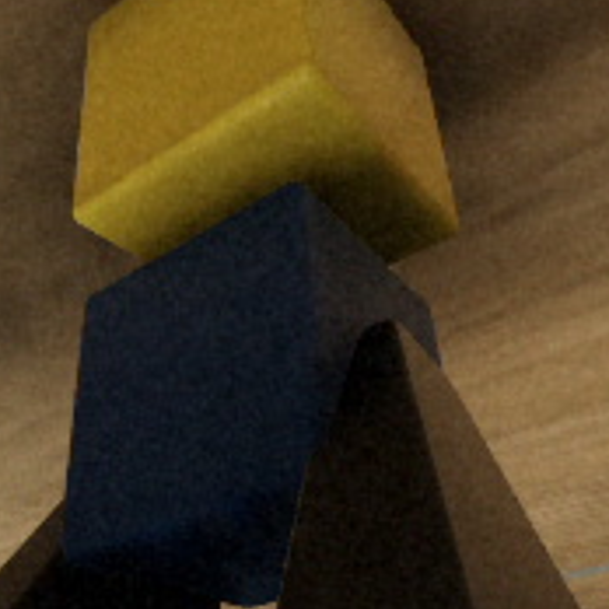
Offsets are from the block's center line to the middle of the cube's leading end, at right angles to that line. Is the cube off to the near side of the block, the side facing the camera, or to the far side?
far
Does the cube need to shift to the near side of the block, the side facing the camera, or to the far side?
near
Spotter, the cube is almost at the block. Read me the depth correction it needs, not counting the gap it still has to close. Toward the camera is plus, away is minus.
+5.5 mm
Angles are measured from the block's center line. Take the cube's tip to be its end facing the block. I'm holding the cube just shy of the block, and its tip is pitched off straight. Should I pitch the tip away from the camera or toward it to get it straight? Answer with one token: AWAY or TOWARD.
TOWARD
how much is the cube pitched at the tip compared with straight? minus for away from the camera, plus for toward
-3°
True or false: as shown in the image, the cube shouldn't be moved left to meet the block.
True
